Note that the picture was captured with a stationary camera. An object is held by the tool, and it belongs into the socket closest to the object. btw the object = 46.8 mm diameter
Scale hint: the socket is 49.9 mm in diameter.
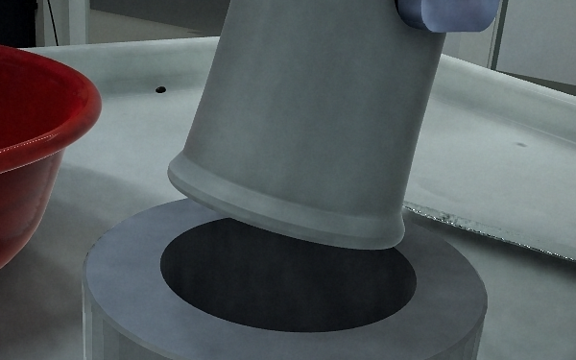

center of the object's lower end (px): (286, 206)
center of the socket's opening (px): (290, 265)
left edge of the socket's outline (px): (162, 254)
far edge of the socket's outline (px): (294, 215)
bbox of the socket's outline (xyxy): [160, 214, 416, 332]
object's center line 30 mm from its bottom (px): (329, 54)
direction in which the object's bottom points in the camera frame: [-0.29, 0.93, 0.21]
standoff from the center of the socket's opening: 11.1 mm
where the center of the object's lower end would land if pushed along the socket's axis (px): (281, 257)
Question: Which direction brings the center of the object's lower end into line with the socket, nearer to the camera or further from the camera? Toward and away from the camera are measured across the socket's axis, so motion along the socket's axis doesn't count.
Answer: nearer
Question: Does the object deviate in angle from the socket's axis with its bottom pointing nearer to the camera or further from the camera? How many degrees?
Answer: nearer, 10°
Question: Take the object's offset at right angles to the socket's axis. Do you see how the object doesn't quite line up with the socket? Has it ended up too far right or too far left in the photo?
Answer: It's ended up too far left.
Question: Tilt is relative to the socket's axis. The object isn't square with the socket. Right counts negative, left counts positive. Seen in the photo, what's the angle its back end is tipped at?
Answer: -11°
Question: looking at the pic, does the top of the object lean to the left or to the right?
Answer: right
